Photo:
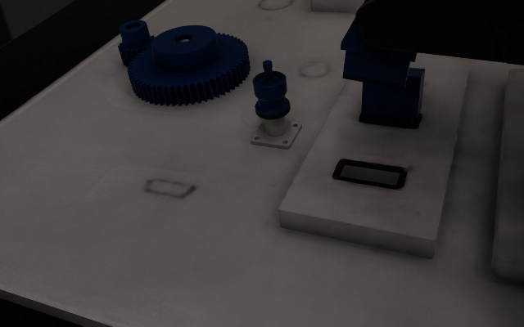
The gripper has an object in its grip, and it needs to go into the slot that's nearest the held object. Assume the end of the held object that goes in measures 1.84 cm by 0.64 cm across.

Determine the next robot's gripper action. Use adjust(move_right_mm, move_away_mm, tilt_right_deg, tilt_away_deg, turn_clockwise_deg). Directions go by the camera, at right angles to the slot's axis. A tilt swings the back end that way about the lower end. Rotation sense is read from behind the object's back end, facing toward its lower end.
adjust(-0.9, -2.5, -7, 0, 2)

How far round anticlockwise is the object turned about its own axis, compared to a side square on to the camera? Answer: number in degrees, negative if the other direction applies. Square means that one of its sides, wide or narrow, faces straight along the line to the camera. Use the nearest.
-6

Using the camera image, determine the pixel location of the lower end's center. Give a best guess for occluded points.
(374, 78)

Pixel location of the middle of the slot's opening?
(369, 173)

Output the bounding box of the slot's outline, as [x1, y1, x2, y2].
[338, 162, 400, 185]

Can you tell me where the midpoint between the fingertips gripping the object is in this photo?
(367, 25)

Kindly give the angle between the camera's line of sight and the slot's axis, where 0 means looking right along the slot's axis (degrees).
50

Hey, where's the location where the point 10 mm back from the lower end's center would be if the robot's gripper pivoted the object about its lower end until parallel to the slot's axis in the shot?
(375, 48)

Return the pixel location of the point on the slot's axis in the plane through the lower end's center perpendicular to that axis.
(371, 83)

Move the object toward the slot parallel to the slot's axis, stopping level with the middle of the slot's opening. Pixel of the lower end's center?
(372, 169)

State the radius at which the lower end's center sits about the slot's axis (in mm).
2.7
